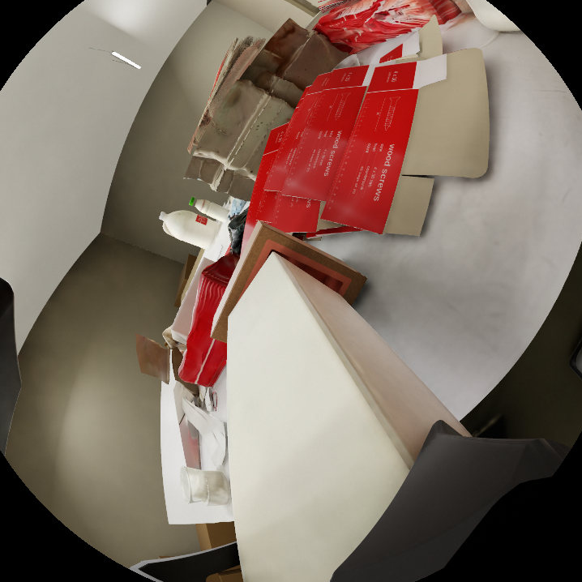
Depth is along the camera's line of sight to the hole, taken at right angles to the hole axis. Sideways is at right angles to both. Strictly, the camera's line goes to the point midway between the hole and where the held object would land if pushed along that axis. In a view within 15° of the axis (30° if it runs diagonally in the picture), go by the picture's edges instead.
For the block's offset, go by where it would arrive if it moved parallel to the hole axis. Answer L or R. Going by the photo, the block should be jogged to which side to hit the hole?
R

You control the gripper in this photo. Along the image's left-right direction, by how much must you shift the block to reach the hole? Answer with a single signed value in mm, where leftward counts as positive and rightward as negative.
-8 mm

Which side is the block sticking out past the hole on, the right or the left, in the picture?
left

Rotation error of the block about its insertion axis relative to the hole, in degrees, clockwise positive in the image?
+8

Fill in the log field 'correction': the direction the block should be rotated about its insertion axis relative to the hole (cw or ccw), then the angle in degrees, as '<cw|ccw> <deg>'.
ccw 8

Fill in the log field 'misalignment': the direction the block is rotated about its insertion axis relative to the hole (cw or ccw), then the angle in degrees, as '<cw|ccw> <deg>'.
cw 8

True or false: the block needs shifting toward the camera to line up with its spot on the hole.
False

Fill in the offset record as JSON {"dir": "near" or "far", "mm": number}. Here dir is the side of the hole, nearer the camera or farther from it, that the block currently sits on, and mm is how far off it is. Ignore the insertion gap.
{"dir": "near", "mm": 3}

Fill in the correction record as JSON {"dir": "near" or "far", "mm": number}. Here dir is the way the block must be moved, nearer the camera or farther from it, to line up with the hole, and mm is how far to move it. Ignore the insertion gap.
{"dir": "far", "mm": 3}
